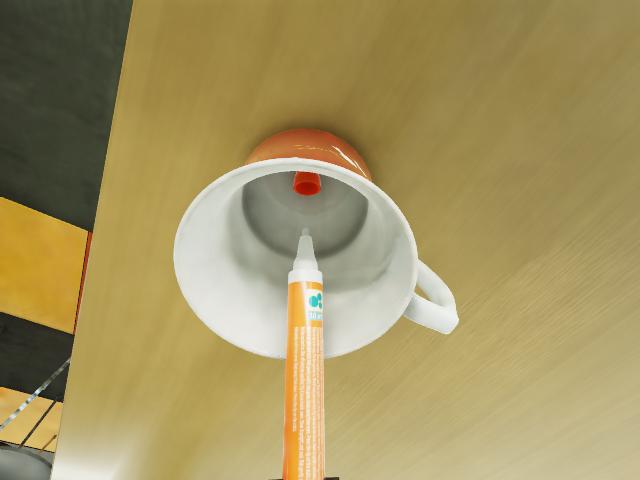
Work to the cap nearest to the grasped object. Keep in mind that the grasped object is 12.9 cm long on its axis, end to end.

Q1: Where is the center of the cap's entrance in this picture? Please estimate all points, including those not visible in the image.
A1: (307, 188)

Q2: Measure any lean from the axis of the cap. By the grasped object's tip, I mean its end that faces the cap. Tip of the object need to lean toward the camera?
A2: Yes

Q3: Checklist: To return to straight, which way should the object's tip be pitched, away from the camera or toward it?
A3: The tip should be pitched 2° toward the camera.

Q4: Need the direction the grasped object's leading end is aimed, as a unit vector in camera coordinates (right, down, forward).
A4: [-0.01, -0.92, 0.40]

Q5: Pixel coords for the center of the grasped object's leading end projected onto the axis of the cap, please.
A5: (306, 227)

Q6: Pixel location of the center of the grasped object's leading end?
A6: (305, 228)

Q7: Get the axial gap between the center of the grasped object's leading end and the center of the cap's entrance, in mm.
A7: 23

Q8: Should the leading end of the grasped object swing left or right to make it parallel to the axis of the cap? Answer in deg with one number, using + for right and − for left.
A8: 1

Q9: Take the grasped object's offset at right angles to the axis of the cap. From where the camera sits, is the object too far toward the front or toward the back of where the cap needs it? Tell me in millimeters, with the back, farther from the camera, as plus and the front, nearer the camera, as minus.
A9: +2 mm

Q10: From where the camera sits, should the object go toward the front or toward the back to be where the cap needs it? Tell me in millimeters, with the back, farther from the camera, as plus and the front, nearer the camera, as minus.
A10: -2 mm

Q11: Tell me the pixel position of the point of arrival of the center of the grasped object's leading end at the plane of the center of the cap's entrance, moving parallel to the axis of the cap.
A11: (306, 190)
